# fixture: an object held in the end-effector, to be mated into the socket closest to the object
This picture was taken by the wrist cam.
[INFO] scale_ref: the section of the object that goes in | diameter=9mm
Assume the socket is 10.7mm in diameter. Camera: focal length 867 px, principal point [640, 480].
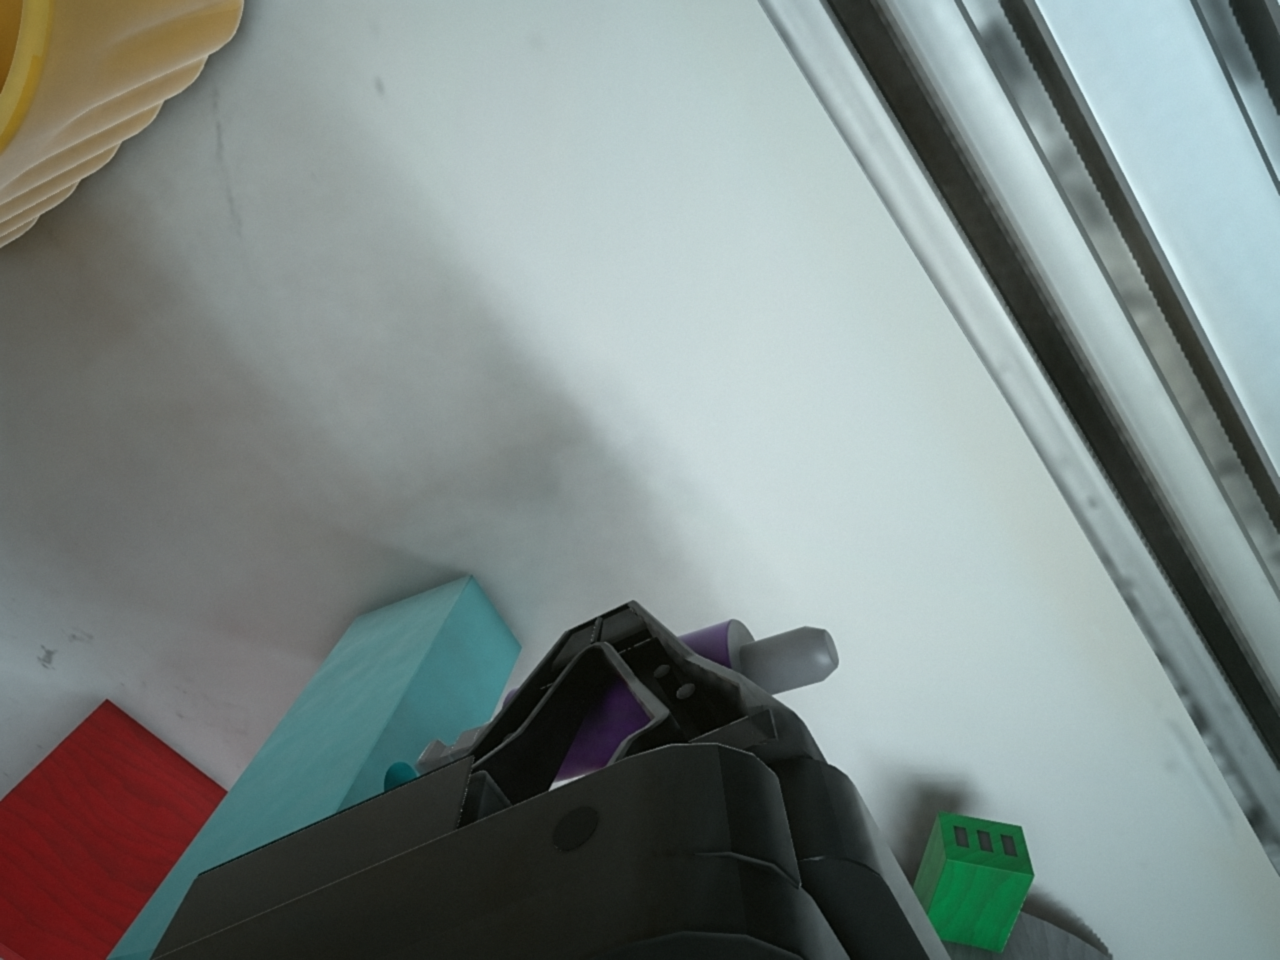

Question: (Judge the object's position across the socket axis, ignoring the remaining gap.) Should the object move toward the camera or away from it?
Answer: away
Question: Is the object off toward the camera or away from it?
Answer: toward
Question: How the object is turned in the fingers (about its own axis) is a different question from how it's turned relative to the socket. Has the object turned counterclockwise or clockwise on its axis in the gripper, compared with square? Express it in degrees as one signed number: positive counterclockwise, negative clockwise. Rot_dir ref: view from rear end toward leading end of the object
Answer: -6.0
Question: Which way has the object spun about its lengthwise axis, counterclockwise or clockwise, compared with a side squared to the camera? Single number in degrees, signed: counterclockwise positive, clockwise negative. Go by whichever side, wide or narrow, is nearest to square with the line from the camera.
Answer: 31.2
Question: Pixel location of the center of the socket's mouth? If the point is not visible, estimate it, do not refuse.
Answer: [402, 788]
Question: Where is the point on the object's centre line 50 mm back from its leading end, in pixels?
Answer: [649, 701]
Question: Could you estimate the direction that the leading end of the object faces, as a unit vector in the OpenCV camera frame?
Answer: [-0.87, 0.34, 0.35]
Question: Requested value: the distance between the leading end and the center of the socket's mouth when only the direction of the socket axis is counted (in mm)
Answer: 11.1 mm
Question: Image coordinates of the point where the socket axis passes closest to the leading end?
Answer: [445, 776]
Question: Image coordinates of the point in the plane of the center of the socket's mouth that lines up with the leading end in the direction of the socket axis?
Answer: [376, 779]
